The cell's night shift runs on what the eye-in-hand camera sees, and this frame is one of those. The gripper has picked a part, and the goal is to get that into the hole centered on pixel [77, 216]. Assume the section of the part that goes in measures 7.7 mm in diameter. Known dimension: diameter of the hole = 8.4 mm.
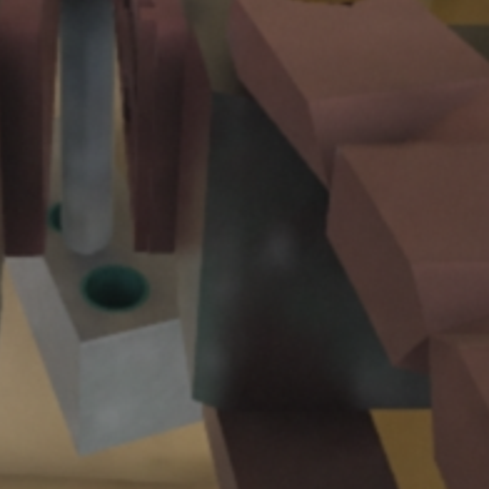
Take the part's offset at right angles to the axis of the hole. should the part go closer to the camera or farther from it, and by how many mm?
farther from the camera, 6.7 mm

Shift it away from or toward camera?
Away

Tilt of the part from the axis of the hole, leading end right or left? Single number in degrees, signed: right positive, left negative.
1

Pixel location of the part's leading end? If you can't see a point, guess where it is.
[87, 240]

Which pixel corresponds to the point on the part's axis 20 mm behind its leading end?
[87, 126]

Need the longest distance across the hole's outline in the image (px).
53

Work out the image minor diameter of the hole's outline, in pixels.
32

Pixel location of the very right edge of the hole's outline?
[103, 217]

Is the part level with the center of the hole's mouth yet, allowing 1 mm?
Yes

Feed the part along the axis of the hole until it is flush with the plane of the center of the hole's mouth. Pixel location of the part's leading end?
[86, 243]
